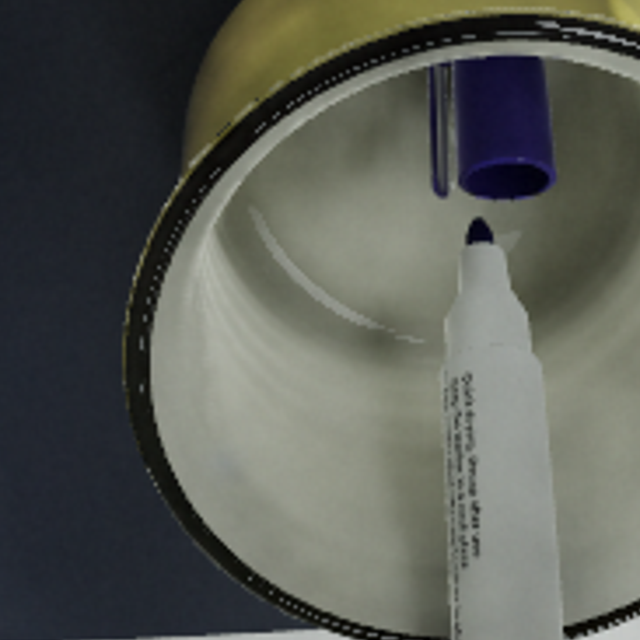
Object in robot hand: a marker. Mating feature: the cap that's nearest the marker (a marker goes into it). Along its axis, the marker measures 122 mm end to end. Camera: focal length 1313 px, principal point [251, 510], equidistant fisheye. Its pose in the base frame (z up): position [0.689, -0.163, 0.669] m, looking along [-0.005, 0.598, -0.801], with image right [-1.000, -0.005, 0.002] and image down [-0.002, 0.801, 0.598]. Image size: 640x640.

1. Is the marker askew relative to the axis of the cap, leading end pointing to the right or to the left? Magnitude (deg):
1.6 degrees left

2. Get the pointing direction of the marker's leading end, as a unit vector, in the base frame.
[-0.03, -0.46, -0.89]

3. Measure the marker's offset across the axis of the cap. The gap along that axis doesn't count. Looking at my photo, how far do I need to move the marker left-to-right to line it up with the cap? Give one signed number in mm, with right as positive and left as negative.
+5 mm

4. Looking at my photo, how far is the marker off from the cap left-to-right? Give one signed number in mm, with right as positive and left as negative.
-5 mm

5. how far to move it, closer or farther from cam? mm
closer, 3 mm

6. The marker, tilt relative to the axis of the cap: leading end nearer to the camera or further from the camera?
further

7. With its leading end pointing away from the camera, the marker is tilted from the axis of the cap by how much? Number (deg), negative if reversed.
14.8

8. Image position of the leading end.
[477, 218]

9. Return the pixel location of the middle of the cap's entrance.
[507, 181]

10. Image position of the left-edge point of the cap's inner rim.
[465, 183]

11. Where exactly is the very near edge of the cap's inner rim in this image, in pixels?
[506, 162]

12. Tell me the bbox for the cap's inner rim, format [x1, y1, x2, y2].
[465, 163, 549, 198]

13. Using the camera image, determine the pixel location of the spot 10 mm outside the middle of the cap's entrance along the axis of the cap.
[511, 239]

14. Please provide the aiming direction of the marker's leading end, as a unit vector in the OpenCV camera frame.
[0.03, -0.90, 0.44]

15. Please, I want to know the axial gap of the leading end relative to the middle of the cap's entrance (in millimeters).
5

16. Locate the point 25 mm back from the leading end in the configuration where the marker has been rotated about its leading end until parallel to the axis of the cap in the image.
[486, 370]

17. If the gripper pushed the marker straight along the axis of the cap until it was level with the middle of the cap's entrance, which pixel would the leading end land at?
[476, 190]

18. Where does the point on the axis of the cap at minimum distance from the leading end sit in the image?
[509, 209]
